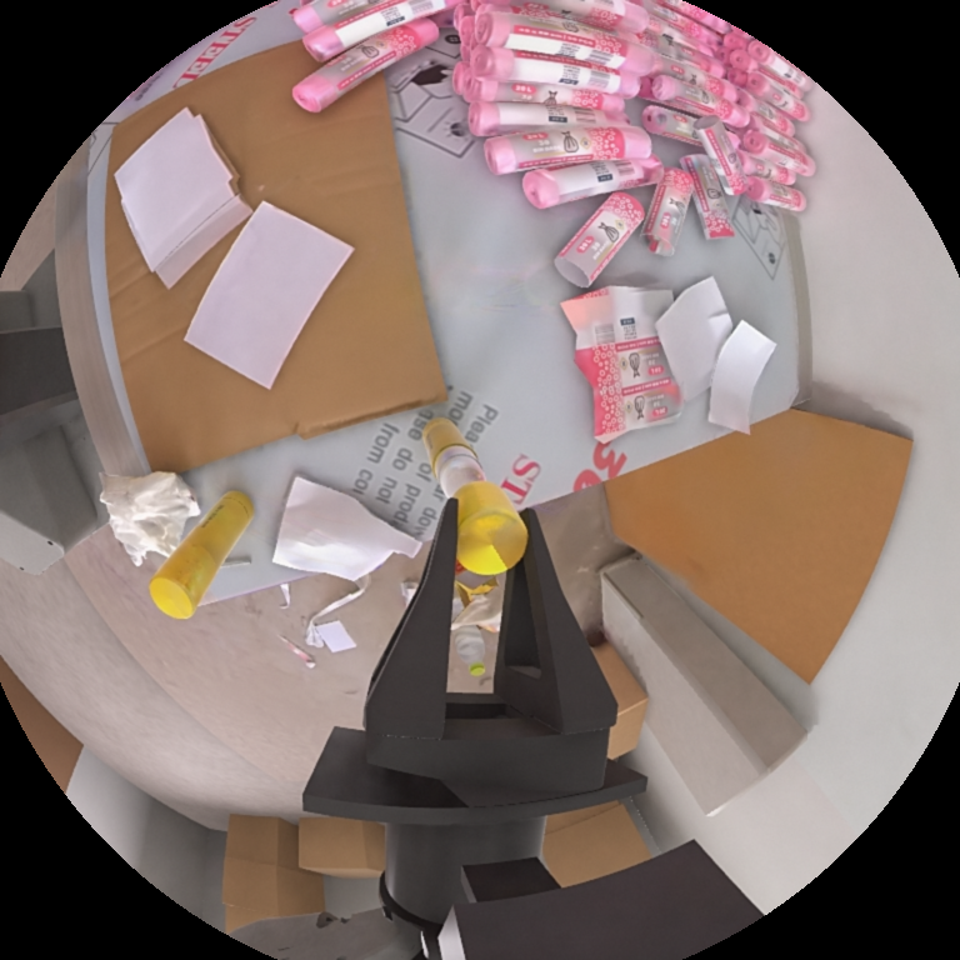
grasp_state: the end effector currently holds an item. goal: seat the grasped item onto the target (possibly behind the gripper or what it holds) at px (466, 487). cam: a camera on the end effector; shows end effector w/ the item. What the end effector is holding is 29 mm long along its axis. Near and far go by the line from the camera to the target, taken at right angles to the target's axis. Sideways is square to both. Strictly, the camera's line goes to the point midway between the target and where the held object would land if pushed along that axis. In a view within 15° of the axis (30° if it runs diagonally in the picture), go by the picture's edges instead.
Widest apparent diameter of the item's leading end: 62 px
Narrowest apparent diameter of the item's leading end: 56 px
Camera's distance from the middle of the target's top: 16.1 cm
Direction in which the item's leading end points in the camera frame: [-0.15, -0.32, 0.94]
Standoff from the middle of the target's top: 17.6 mm
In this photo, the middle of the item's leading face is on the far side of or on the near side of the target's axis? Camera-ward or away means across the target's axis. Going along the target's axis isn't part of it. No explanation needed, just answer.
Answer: Far side
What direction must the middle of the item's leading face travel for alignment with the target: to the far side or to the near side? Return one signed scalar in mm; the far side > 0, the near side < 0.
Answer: -3.8
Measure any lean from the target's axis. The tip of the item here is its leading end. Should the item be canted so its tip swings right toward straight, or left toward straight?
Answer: Left
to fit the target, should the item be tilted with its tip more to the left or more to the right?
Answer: left
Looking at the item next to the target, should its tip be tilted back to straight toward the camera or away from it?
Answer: Its tip should be tilted back toward the camera.
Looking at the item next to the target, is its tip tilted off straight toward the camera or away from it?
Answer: Its tip is tilted off away from the camera.
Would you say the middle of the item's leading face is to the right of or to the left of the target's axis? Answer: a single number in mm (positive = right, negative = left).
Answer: +0.5
